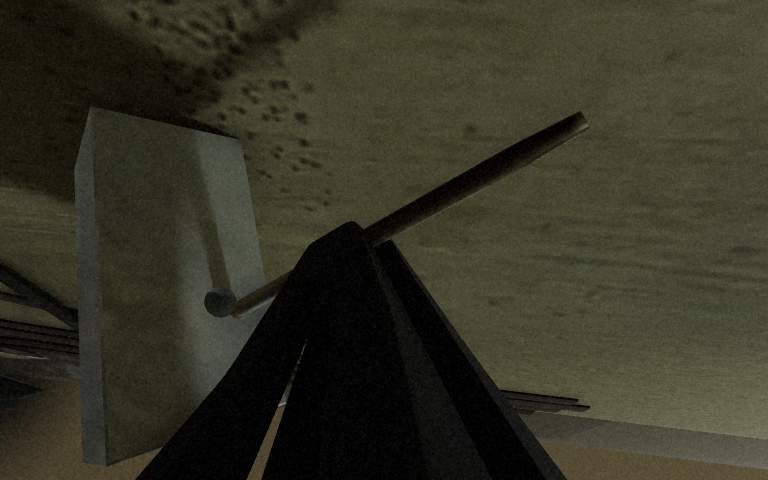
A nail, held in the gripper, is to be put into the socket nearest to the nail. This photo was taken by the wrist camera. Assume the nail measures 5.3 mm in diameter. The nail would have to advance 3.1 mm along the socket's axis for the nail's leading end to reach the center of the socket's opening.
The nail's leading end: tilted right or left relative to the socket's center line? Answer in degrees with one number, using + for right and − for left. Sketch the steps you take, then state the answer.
Leading end at (235, 311)
50 mm back along its center line: (374, 235)
If it were straight, that would be at (341, 249)
The difference has a component of 38.9 px right
At about 4.06 px/mm, that's 38.9 / 4.06 = 9.6 mm
Its tail end leans asin(9.6 / 50) = 11° that way, so its leading end points left
Answer: -11

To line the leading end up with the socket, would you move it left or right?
left

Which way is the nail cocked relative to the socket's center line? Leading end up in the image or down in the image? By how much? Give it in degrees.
down, 9 degrees

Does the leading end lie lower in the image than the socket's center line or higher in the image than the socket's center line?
lower

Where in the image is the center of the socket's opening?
(221, 301)

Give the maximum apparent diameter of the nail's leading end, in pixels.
19 px

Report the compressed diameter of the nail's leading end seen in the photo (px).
16 px

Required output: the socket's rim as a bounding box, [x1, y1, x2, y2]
[204, 286, 236, 317]

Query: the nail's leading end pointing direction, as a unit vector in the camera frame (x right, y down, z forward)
[-0.80, 0.43, 0.43]

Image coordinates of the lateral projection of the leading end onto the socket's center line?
(225, 299)

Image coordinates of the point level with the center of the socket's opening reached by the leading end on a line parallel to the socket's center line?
(230, 313)
